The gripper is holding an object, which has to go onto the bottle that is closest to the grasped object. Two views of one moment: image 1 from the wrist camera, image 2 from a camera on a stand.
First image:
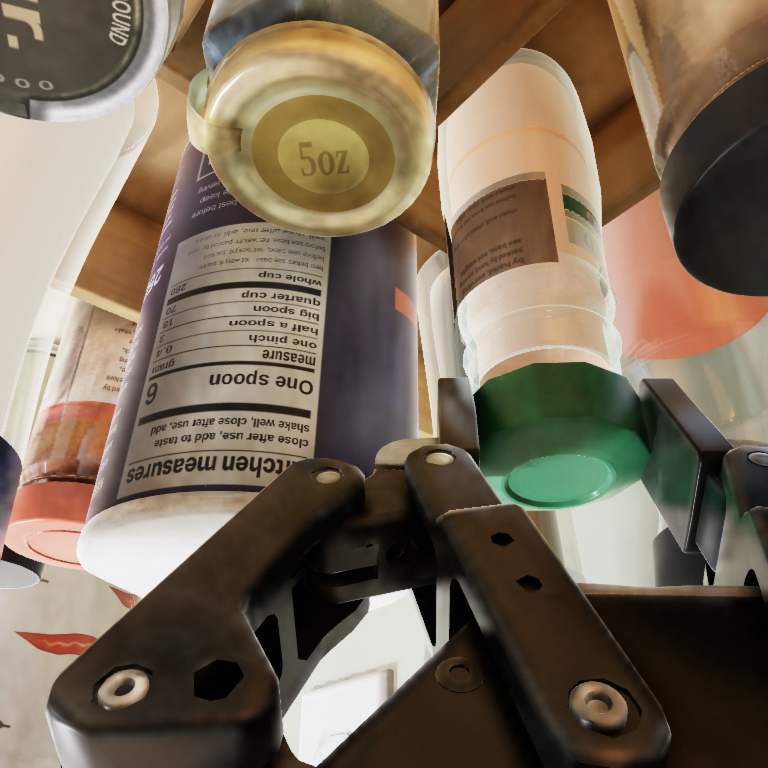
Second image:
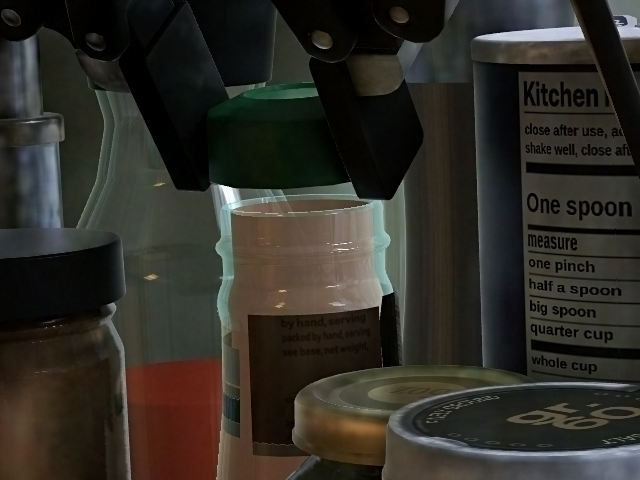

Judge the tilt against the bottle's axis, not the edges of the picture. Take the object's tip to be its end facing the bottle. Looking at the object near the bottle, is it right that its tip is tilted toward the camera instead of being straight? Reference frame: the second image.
No
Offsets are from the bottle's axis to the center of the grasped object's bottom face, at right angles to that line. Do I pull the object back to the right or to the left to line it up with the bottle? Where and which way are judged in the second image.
left
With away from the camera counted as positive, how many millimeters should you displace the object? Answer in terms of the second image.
-1.8 mm
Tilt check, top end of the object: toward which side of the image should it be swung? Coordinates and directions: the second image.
Right
